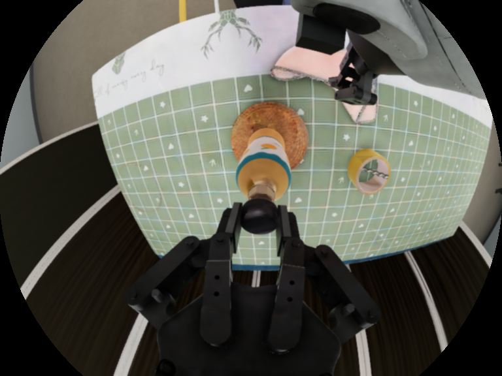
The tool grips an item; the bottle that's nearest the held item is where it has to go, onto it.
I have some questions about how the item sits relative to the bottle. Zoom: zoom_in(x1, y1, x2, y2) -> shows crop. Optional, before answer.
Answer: zoom_in(200, 160, 300, 260)
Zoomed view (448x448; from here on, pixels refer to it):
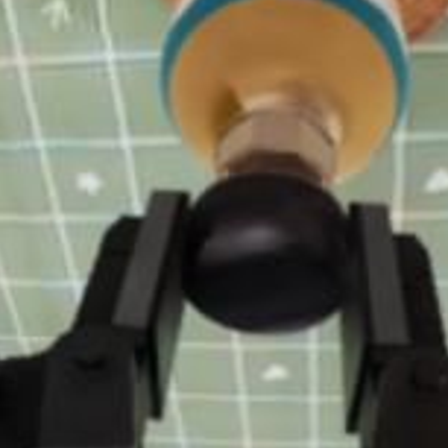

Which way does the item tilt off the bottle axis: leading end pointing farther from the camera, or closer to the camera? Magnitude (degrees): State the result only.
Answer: 13° closer

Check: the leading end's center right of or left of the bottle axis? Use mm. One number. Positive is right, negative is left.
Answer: -0.2

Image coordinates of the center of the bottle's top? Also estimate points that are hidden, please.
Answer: (273, 194)

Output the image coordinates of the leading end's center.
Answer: (269, 219)

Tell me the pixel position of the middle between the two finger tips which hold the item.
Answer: (265, 257)

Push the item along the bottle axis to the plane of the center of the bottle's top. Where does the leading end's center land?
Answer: (271, 195)
